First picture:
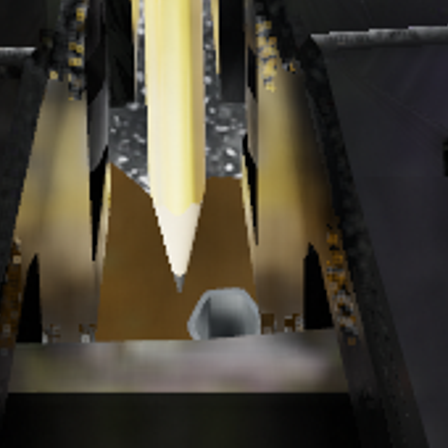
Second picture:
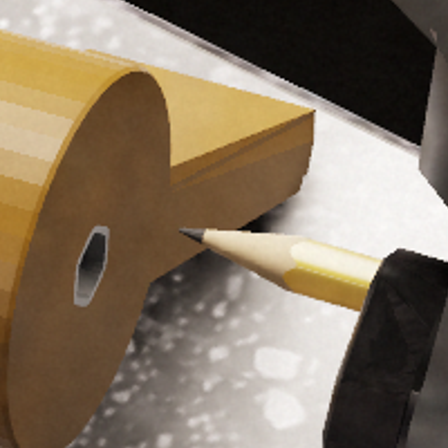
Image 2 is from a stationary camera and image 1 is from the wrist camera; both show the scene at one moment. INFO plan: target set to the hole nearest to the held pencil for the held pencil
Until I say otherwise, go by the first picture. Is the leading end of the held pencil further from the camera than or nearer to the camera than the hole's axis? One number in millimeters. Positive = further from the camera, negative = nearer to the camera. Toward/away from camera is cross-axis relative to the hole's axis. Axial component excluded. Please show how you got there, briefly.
The first picture: leading end at (180, 290), hole at (226, 323)
The second picture: leading end at (179, 229), hole at (91, 265)
Let g be the gap along the axis, d the offset away from the first picture's camera, and s the offset to the right in the first picture
s ≈ -6.3 mm
In the first picture it looks 3.5 mm out along the axis: 0.65 g + 0.76 d + 0.02 s = 3.5
In the second picture it looks 9.1 mm out along the axis: 0.95 g + 0.28 d - 0.14 s = 9.1
Solving: g = 9.7 mm, d = -3.5 mm
Final answer: -3.5
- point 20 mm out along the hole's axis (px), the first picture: (222, 198)
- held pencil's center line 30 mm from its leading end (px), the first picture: (175, 92)
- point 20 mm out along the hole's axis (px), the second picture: (242, 308)
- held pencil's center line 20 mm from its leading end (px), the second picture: (331, 274)
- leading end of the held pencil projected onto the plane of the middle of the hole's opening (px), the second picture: (106, 209)
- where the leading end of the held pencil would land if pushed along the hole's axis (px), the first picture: (182, 351)
